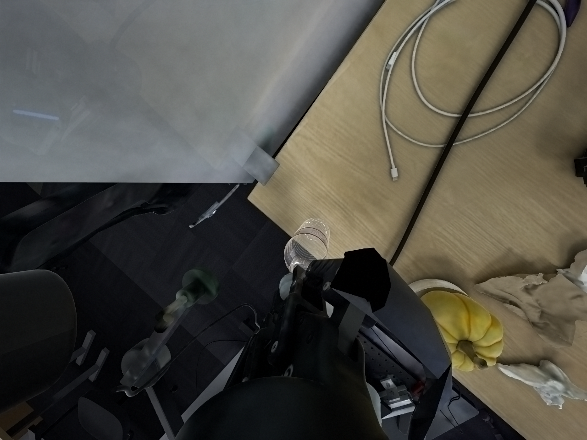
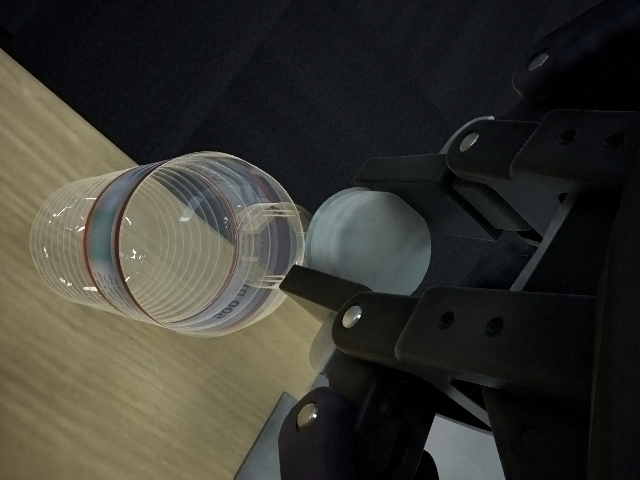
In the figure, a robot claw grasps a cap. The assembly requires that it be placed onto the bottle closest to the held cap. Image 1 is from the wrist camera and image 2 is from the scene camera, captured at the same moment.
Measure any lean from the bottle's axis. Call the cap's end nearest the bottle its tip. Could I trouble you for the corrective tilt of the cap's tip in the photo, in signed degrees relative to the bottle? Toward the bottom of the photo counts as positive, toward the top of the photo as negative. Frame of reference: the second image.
+4°
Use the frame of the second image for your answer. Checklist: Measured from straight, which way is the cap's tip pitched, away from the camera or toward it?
The tip is pitched 12° away from the camera.
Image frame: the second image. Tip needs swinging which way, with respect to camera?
Toward the camera.
